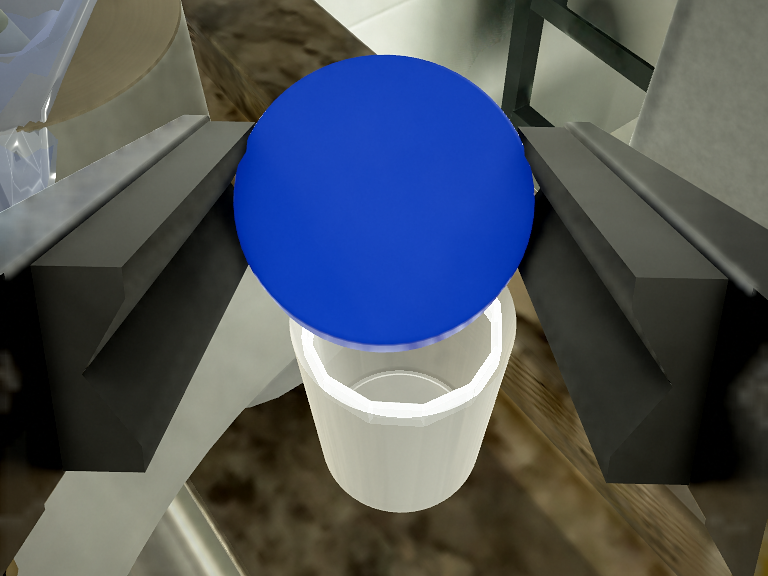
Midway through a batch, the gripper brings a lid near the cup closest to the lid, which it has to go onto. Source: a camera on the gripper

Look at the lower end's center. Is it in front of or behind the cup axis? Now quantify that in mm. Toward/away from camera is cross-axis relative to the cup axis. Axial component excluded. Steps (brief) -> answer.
Lower end at [384, 212], cup at [402, 320]
Gap along the axis ≈ 31.9 mm
Pushed straight on, it lands at [385, 319]
Its miss has a component of 0.5 px away from the viewer
Scale that way ≈ 4.29 px/mm
Offset = 0.5 / 4.29 = 0.1 mm
So: Behind, 0.1 mm

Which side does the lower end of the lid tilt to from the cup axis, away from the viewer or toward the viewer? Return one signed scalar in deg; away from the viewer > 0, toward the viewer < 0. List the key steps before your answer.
Lower end at [384, 212]
10 mm back along its center line: [383, 194]
If it were straight, that would be at [383, 168]
The difference has a component of 21.3 px toward the viewer
At about 4.87 px/mm, that's 21.3 / 4.87 = 4.4 mm
Its tail end leans asin(4.4 / 10) = 26° that way, so its lower end points away from the viewer
So: 26

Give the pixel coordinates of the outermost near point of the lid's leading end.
[382, 352]

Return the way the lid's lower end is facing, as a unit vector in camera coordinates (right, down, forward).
[0.00, 0.17, 0.99]

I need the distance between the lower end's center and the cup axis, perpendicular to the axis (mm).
3.4 mm
